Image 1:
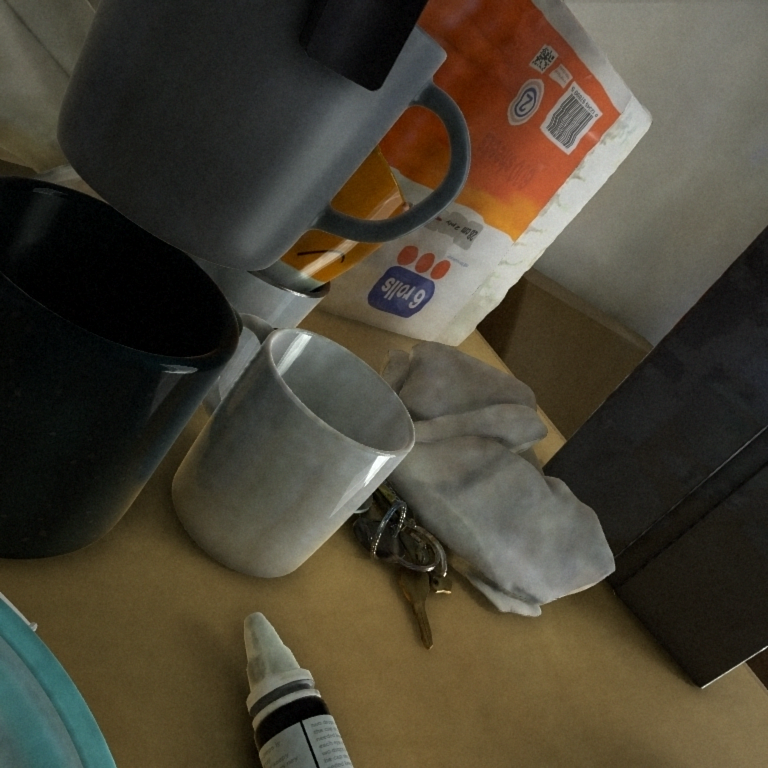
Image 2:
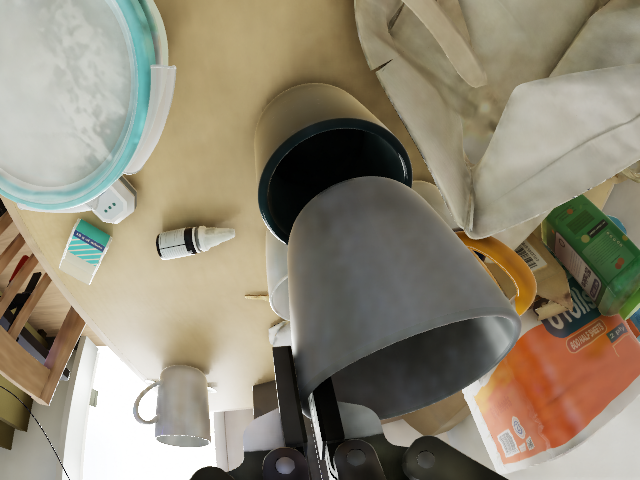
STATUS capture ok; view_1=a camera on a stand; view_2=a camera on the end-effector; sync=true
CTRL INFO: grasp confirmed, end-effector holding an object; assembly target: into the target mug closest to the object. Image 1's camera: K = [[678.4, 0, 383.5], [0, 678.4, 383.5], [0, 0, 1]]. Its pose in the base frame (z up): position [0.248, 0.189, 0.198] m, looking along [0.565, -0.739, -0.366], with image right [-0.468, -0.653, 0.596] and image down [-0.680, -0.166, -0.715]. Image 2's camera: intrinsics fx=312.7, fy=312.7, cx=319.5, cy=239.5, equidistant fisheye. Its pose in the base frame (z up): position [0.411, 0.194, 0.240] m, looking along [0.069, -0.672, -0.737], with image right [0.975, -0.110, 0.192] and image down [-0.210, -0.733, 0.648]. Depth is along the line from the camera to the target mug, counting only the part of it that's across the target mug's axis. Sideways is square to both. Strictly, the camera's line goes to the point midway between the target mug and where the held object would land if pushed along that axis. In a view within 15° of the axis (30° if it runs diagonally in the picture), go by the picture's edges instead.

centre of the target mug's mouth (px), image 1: [114, 266]
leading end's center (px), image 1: [174, 195]
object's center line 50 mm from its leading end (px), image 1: [257, 57]
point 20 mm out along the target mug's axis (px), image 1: [142, 216]
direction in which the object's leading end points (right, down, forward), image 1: [-0.60, 0.71, 0.38]
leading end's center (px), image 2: [359, 237]
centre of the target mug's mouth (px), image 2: [339, 196]
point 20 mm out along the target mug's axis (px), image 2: [348, 216]
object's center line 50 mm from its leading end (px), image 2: [390, 312]
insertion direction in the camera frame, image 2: [-0.19, -0.65, 0.74]
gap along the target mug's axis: 29.5 mm
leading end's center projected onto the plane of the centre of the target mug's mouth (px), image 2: [345, 205]
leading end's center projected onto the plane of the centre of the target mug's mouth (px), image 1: [132, 266]
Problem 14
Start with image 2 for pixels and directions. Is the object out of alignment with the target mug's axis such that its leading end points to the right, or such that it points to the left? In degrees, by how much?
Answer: right, 1 degree
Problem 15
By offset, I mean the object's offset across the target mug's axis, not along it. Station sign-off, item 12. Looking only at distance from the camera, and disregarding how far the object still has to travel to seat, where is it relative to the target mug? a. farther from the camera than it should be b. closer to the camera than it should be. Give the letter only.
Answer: a
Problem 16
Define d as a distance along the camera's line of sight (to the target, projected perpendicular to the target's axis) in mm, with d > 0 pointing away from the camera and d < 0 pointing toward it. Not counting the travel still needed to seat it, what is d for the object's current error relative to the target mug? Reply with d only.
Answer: 7.8
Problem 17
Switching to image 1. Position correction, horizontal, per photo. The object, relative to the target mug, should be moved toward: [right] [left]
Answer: Left
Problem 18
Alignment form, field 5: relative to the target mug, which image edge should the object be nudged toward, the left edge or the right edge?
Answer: Left edge
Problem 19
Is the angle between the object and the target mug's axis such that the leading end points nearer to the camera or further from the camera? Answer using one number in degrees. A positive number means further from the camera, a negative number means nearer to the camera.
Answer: 1
